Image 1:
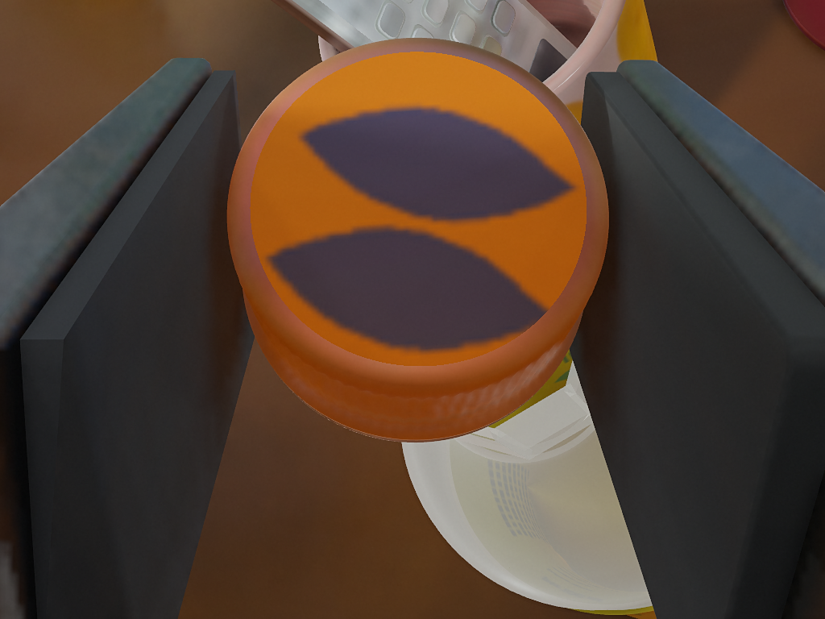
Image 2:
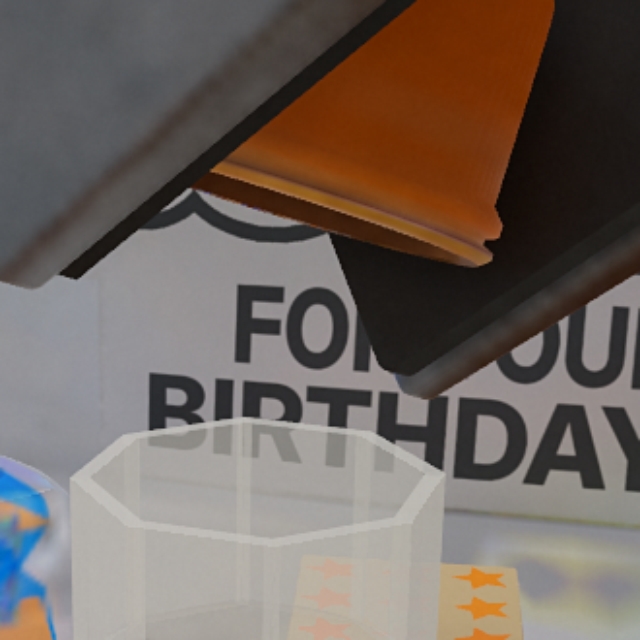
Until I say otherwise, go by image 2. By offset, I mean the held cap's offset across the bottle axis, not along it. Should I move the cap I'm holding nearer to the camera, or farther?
I should move it farther.
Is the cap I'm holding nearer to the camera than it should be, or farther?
It's nearer than it should be.
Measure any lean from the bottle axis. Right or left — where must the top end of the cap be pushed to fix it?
It must be pushed to the left.
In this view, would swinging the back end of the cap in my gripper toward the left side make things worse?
No
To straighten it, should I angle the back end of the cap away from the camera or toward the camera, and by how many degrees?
Toward the camera, 15 degrees
